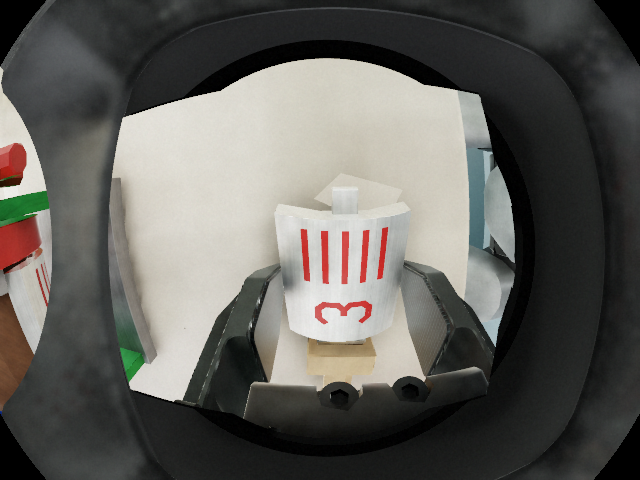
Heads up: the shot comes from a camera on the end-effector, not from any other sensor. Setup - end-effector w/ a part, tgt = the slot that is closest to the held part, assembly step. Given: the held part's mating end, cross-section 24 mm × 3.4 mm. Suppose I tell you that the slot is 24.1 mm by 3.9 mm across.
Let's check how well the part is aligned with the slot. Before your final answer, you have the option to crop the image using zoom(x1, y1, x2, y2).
zoom(190, 120, 440, 370)
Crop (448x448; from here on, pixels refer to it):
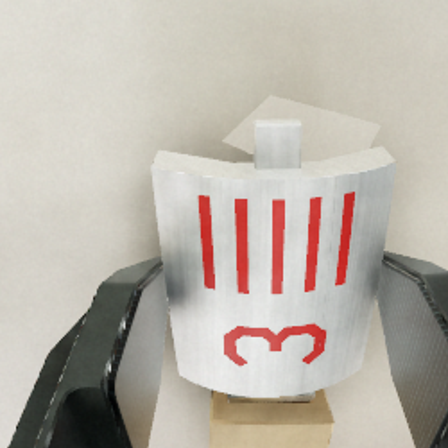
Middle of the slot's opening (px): [270, 398]
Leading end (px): [270, 398]
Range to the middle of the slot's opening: 13.2 cm
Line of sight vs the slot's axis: 52°
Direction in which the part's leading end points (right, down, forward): [0.03, 0.89, 0.46]
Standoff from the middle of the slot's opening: 1.6 mm
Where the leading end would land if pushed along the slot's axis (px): [270, 402]
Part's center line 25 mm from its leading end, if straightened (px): [278, 321]
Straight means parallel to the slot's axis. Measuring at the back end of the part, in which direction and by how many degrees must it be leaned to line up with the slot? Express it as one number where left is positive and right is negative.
-2°
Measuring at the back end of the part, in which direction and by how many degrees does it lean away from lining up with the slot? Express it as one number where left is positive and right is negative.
+2°
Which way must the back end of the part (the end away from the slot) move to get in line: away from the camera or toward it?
Away from the camera
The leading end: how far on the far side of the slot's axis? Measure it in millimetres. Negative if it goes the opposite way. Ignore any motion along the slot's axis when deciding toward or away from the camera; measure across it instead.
-2.1
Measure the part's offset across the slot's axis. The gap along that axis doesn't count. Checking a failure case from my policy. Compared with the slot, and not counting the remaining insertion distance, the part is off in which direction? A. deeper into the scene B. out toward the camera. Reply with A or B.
B
